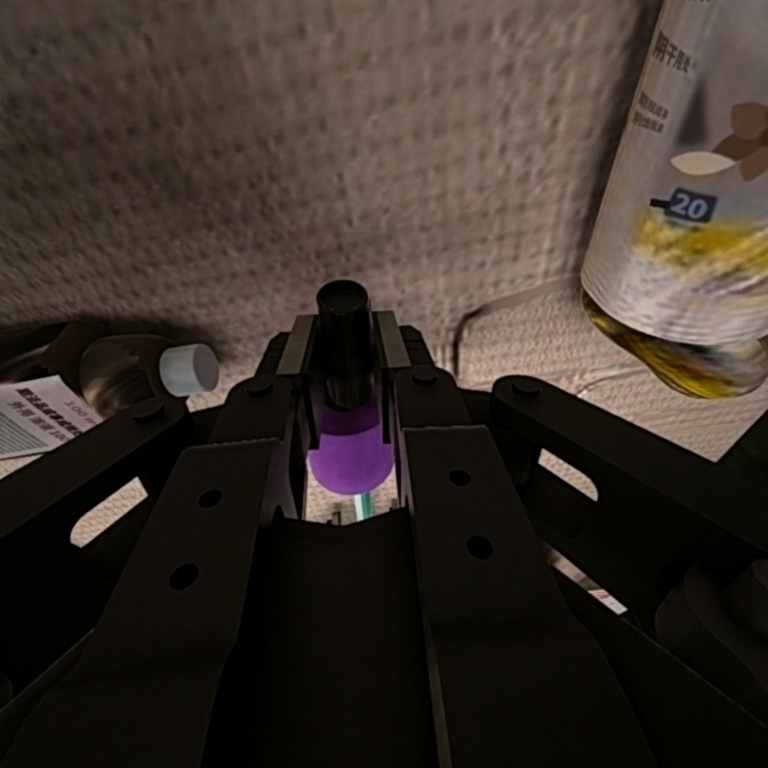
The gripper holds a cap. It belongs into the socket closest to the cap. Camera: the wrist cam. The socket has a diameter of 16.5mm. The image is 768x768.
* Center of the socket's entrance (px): (345, 394)
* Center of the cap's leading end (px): (351, 390)
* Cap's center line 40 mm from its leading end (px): (343, 306)
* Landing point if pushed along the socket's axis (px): (352, 393)
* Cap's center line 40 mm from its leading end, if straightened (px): (341, 292)
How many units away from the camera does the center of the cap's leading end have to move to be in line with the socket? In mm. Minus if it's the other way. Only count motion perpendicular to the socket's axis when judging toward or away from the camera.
-0.2
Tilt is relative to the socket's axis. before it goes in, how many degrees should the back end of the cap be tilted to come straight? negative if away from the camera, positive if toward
-9°
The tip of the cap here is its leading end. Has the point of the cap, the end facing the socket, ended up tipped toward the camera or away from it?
Away from it
